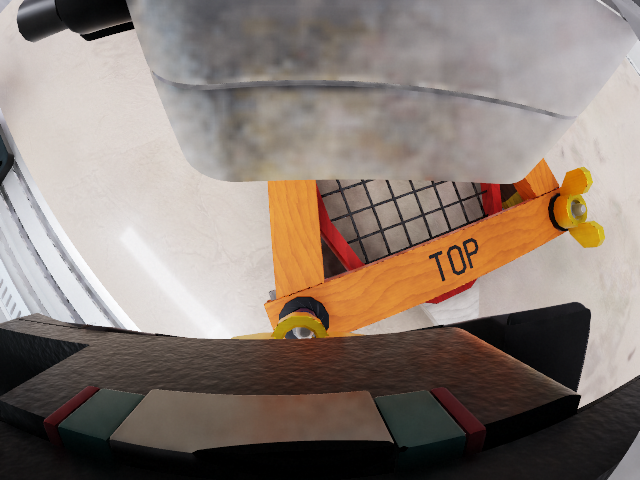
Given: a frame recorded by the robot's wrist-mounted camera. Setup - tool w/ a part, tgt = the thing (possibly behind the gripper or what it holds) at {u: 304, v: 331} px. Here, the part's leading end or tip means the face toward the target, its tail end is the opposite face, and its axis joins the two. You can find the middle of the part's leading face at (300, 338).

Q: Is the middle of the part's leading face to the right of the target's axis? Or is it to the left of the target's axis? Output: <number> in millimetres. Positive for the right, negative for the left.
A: -2.1
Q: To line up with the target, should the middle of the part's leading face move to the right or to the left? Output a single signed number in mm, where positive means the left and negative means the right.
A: -2.1
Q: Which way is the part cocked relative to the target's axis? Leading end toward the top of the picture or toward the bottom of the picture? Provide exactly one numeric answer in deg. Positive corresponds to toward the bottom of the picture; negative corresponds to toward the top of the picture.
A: 4
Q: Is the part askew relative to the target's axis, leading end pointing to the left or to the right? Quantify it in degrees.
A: 1° left
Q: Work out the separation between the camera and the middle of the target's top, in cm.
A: 14.1 cm
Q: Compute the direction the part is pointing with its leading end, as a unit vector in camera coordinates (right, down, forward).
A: [-0.07, 0.13, 0.99]
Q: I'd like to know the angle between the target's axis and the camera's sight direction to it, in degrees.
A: 13
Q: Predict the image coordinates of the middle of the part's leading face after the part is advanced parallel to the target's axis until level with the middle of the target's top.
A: (300, 332)
